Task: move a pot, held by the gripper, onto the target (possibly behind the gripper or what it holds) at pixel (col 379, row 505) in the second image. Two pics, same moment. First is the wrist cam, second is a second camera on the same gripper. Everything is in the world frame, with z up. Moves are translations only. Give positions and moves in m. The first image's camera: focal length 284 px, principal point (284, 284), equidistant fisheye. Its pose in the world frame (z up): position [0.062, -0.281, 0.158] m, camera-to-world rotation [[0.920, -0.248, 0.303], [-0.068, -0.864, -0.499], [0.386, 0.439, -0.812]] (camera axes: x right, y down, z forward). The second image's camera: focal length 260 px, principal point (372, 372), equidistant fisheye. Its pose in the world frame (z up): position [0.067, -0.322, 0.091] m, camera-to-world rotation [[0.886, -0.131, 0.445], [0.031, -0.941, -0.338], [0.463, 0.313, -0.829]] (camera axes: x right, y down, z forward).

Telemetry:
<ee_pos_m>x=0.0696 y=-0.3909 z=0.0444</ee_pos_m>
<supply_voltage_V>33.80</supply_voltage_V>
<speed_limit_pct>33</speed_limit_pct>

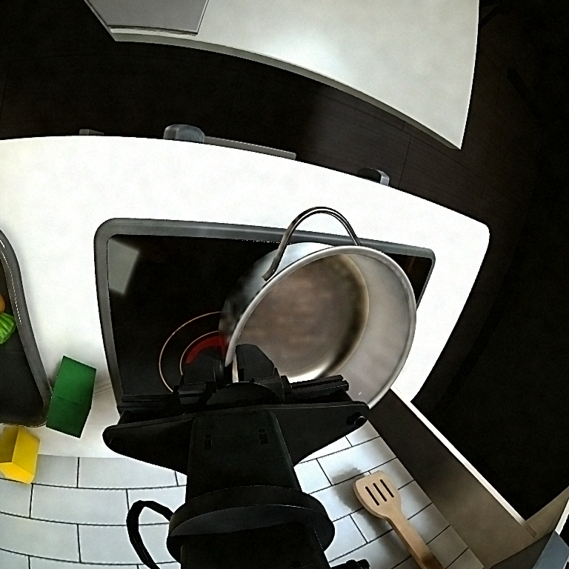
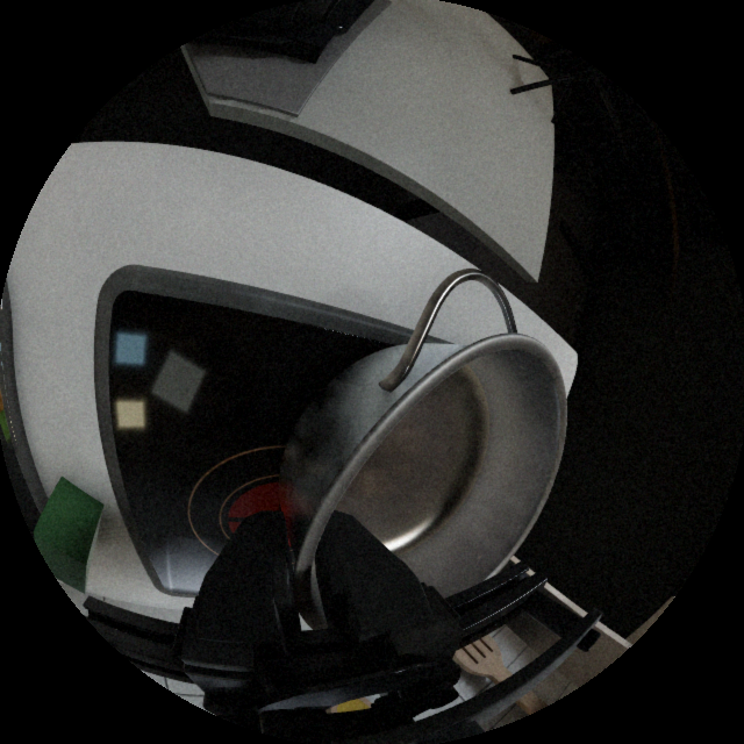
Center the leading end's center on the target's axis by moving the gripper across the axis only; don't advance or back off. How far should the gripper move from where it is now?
x=-0.0015 y=-0.0400 z=0.0000
